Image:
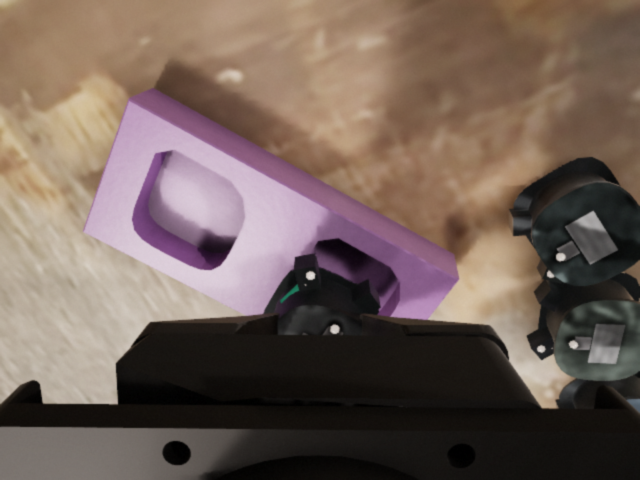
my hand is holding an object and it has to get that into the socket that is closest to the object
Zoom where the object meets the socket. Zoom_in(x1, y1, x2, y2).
zoom_in(160, 160, 450, 450)
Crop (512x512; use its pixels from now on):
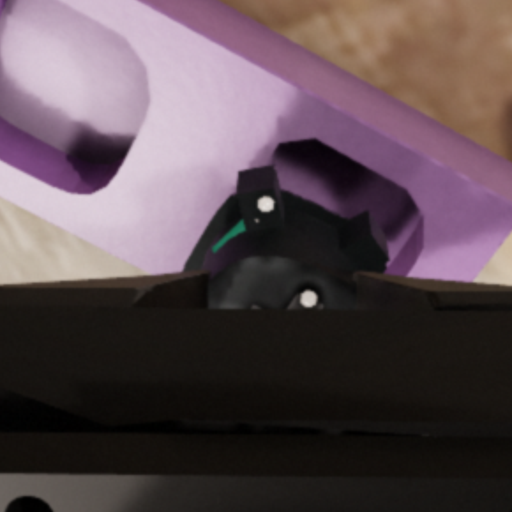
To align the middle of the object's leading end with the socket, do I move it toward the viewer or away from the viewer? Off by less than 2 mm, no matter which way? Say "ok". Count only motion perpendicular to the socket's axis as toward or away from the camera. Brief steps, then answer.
Leading end at (286, 263), socket at (324, 240)
Gap along the axis ≈ 8.7 mm
Pushed straight in, it lands at (291, 240)
Its miss has a component of 6.0 px away from the viewer
Scale that way ≈ 4.12 px/mm
Offset = 6.0 / 4.12 = 1.5 mm
=> ok
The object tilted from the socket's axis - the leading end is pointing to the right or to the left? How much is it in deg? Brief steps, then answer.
Leading end at (286, 263)
10 mm back along its center line: (286, 294)
If it were straight, that would be at (279, 292)
The difference has a component of 6.8 px to the right
At about 5.29 px/mm, that's 6.8 / 5.29 = 1.3 mm
Its tail end leans asin(1.3 / 10) = 7° that way, so its leading end points to the left
=> 7° left
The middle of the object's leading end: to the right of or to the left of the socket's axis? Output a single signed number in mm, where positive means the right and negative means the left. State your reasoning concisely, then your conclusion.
Leading end at (286, 263), socket at (324, 240)
Gap along the axis ≈ 8.7 mm
Pushed straight in, it lands at (291, 240)
Its miss has a component of 32.5 px to the left
Scale that way ≈ 4.85 px/mm
Offset = 32.5 / 4.85 = 6.7 mm
=> -6.7
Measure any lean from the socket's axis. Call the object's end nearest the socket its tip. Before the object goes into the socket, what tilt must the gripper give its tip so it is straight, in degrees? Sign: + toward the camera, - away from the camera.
-2°
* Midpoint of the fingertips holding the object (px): (282, 303)
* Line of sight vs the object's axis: 36°
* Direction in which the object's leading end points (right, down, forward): [0.00, -0.48, 0.88]
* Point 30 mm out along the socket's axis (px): (309, 329)
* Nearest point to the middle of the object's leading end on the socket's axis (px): (320, 264)
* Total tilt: 8°
